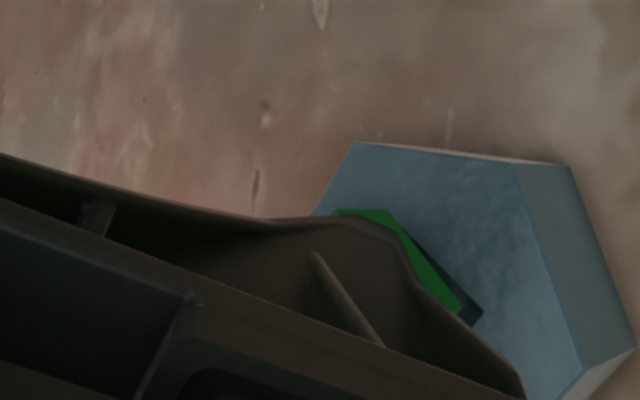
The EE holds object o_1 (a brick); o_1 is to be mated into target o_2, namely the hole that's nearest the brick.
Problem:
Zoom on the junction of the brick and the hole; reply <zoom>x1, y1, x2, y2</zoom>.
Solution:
<zoom>210, 60, 550, 400</zoom>
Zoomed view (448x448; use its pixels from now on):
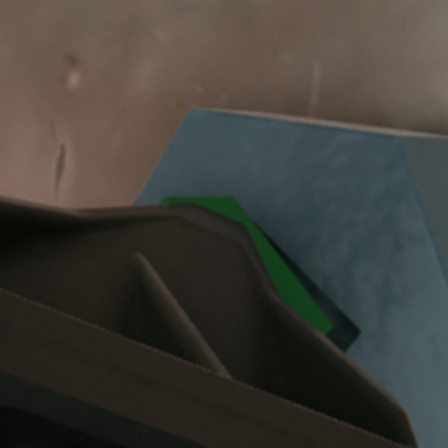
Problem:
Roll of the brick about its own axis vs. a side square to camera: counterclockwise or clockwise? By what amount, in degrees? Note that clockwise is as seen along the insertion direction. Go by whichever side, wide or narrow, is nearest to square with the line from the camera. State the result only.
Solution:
33° counterclockwise
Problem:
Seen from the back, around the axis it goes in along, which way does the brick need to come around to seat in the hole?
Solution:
Counterclockwise
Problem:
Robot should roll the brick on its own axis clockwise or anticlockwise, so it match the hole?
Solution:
anticlockwise
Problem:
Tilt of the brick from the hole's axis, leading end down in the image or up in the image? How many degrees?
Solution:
1° down
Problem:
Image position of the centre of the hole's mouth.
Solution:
[256, 330]
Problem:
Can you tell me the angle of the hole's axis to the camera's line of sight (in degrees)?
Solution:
37
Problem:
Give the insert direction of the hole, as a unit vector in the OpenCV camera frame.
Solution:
[0.68, -0.01, 0.74]
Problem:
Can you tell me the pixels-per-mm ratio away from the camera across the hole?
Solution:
4.1
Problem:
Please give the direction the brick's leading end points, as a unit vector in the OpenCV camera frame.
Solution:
[0.70, 0.00, 0.72]
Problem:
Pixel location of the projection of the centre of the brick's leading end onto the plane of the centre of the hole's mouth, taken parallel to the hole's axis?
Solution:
[254, 309]
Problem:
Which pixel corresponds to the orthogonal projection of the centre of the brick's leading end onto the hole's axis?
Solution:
[235, 335]
